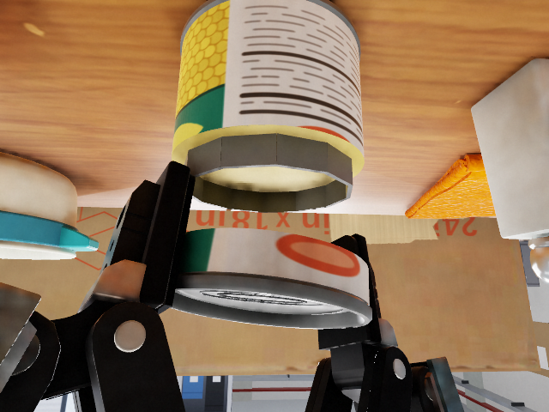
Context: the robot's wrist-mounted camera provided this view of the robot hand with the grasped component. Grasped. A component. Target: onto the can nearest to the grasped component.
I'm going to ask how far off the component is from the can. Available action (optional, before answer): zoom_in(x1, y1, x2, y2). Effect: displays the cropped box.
zoom_in(80, 60, 390, 370)
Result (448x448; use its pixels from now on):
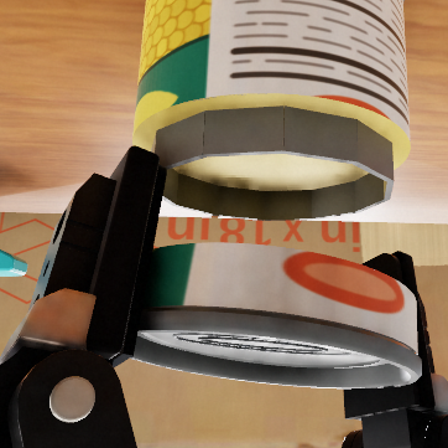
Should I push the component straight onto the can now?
Not yet. Swing the component's rear end 5° right and 12° farther from the camera, pivoting on its leading end. Then guide it straight on.
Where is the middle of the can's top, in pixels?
x=271, y=194
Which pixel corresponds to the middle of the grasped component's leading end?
x=267, y=298
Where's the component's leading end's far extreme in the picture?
x=264, y=328
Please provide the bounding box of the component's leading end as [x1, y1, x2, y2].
[120, 242, 416, 332]
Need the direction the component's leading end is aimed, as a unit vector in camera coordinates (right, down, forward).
[0.10, -0.89, 0.44]
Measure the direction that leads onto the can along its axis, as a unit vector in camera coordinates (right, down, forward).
[0.02, -0.97, 0.24]
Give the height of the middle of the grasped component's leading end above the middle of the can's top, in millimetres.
23.5
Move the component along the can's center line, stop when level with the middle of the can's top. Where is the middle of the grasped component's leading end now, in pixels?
x=269, y=194
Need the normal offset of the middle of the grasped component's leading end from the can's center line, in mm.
0.5
